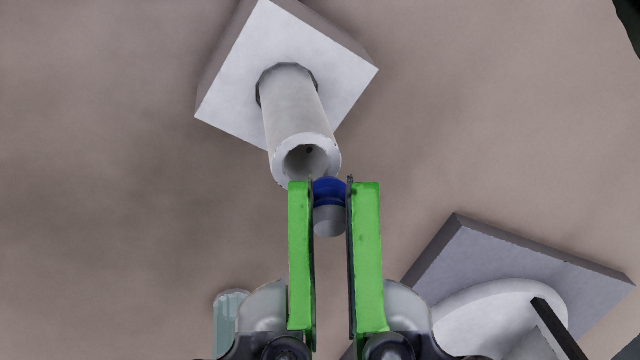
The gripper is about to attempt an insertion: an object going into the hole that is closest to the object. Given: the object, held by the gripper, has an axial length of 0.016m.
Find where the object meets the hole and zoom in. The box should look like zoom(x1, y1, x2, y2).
zoom(270, 120, 400, 250)
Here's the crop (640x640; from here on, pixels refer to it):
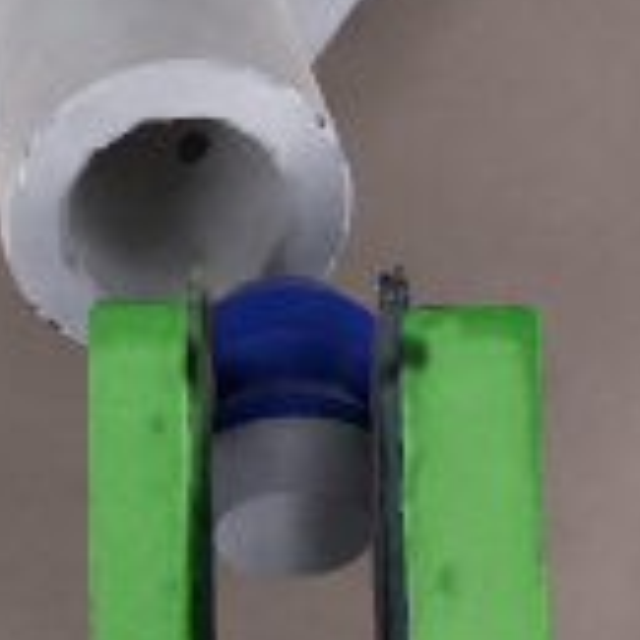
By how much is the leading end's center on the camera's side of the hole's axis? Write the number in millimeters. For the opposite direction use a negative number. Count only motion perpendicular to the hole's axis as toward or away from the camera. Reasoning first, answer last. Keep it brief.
Leading end at (283, 322), hole at (178, 219)
Gap along the axis ≈ 2.2 mm
Pushed straight in, it lands at (276, 302)
Its miss has a component of 106.6 px further from the camera
Scale that way ≈ 13.09 px/mm
Offset = 106.6 / 13.09 = 8.1 mm
Answer: -8.1
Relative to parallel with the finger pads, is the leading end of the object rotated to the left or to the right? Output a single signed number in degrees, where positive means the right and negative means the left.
0
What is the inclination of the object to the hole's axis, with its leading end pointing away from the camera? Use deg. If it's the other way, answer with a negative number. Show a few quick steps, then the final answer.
If it were straight, the object would be seen about 36° from end-on
It's seen about 52° from end-on
Its back end leans 52 - 36 = 16° further from the camera, so its leading end points nearer to the camera
Answer: -16
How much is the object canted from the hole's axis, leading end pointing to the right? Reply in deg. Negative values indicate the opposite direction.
11
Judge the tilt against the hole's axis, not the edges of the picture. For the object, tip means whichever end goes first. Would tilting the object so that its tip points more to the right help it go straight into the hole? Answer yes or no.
no
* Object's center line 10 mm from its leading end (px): (289, 452)
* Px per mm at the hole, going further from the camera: 13.5
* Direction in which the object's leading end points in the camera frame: [-0.03, -0.78, 0.62]
